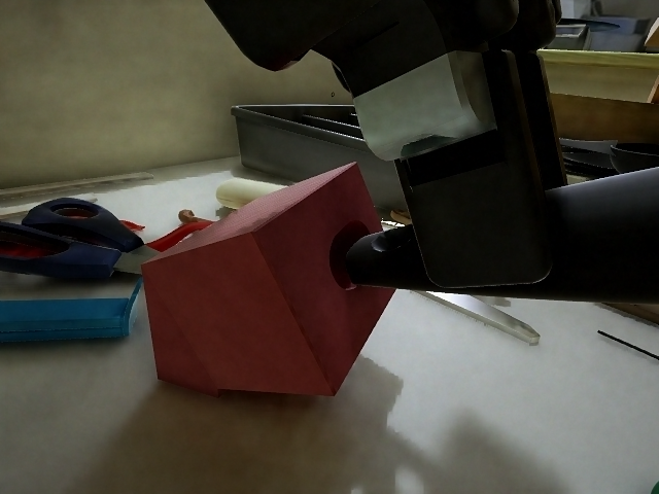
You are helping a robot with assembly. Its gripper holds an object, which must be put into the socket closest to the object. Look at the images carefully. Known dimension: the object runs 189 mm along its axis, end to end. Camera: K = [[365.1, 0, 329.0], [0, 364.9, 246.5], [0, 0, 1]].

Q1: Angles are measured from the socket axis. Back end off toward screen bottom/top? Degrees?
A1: Toward screen bottom, 5°

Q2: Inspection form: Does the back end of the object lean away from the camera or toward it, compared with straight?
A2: The back end leans 5° toward the camera.

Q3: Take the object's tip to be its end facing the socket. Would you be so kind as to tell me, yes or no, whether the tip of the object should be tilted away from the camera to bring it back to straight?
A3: No

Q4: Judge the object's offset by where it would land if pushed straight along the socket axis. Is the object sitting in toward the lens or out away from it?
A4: out

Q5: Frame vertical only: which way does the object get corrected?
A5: Toward the top

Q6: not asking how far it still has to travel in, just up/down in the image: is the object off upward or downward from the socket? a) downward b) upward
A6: a

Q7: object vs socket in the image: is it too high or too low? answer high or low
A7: low
